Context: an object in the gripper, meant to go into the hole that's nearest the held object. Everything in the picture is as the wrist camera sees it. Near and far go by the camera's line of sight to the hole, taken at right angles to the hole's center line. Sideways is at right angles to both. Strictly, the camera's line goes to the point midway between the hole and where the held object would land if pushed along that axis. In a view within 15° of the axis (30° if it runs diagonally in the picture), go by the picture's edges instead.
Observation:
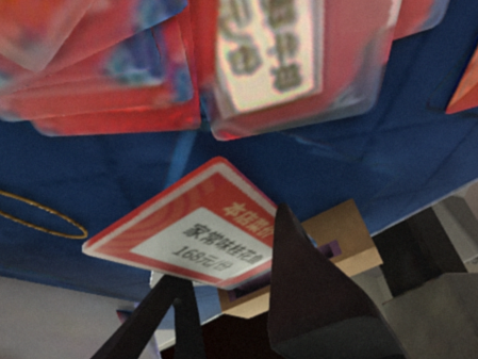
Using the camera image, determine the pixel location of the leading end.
[271, 267]

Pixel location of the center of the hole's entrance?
[280, 272]

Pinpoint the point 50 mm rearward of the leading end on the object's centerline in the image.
[222, 244]

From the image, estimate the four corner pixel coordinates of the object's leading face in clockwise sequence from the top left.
[229, 285], [315, 242], [317, 247], [230, 290]

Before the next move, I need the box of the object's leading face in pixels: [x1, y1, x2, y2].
[229, 242, 317, 290]

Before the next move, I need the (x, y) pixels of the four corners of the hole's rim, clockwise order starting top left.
[233, 286], [328, 243], [333, 256], [236, 299]

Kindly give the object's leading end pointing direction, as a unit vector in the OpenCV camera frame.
[0.42, 0.25, 0.87]

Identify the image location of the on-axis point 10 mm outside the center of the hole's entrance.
[273, 268]

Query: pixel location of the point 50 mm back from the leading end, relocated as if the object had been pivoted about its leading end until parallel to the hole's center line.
[222, 239]

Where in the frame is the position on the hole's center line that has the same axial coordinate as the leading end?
[275, 269]

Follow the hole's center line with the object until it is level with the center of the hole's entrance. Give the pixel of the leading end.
[276, 270]

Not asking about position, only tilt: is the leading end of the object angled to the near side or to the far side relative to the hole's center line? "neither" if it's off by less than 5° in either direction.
neither

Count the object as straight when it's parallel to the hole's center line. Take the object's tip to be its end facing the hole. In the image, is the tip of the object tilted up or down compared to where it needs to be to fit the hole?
up

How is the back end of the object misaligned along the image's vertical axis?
Tilted down

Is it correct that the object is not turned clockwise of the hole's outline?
Yes

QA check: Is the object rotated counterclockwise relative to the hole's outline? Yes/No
Yes

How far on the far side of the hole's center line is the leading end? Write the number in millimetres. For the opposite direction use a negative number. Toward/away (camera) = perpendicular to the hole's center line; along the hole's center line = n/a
3.0
